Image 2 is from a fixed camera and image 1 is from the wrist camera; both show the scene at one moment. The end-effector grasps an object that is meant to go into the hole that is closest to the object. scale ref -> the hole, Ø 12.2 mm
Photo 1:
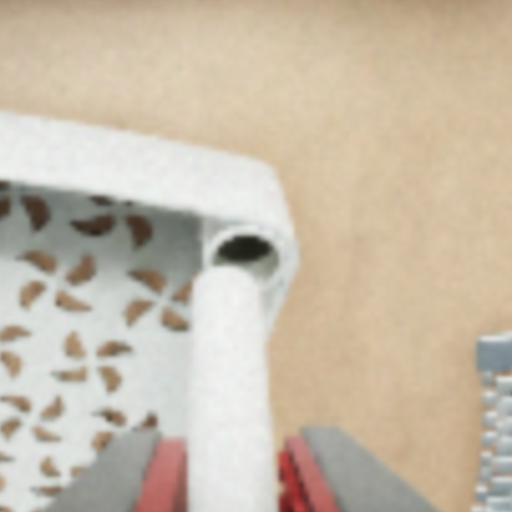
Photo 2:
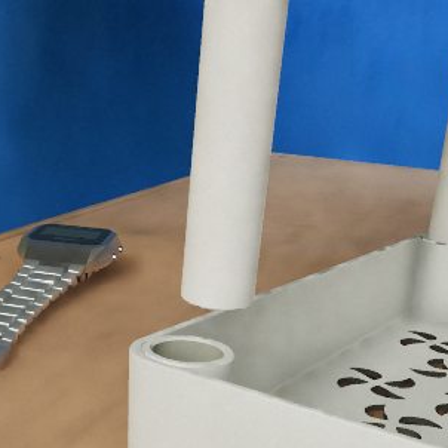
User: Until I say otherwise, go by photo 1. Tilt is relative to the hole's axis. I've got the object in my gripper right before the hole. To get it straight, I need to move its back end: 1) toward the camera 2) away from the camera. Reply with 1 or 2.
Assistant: 2
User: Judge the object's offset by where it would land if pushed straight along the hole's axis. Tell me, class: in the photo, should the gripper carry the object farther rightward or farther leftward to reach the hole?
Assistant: It should carry it farther rightward.
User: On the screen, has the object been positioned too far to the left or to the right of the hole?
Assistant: It has been positioned too far to the left.
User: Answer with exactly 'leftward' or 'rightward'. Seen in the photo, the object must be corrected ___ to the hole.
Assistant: rightward
